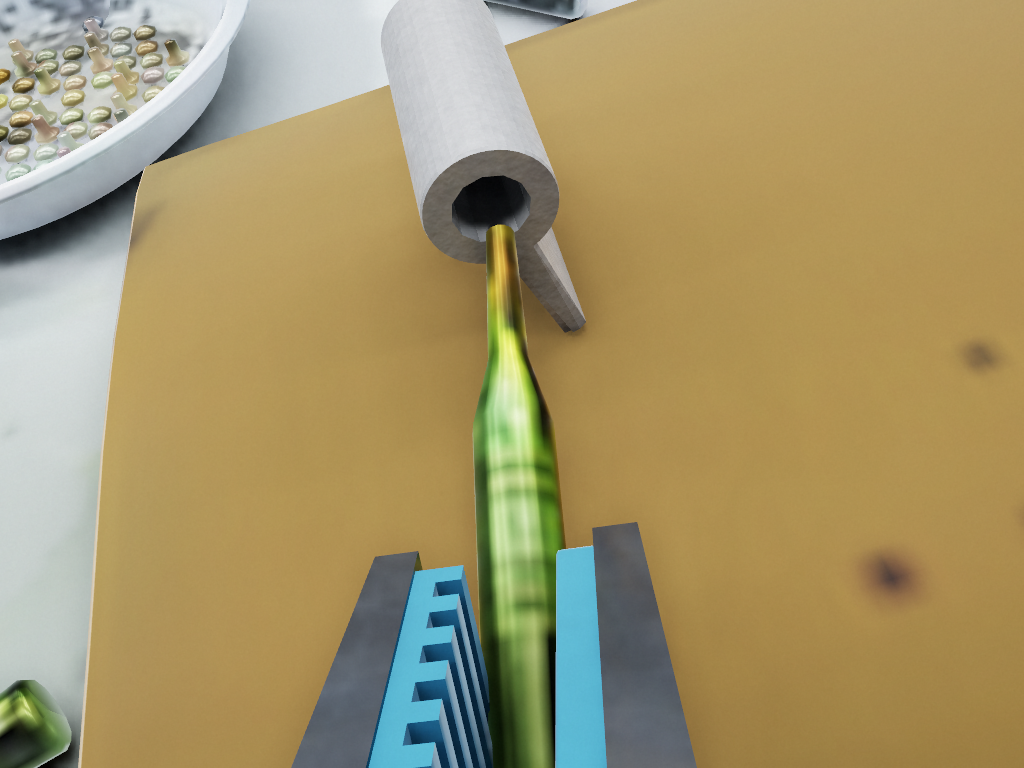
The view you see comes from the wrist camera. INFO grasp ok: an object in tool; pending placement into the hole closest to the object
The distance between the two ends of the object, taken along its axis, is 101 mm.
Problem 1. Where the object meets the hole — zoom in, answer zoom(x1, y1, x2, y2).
zoom(300, 80, 700, 480)
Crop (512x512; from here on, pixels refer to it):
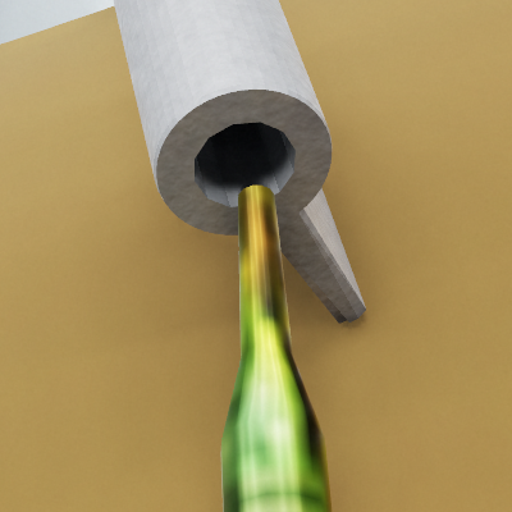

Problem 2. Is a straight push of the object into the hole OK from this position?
Not yet. Tilt the object's tail end 10° right and 7° to the near side, pivoting on its leading end. Move the object 1.6 mm to the near side. Then guide it straight in.
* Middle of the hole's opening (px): (244, 165)
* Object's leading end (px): (256, 197)
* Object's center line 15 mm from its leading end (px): (265, 338)
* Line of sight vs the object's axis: 48°
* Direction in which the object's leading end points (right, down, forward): [-0.06, -0.83, 0.56]
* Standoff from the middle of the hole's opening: 2.6 mm
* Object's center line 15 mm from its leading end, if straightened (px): (292, 316)
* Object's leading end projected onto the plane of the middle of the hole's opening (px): (250, 179)
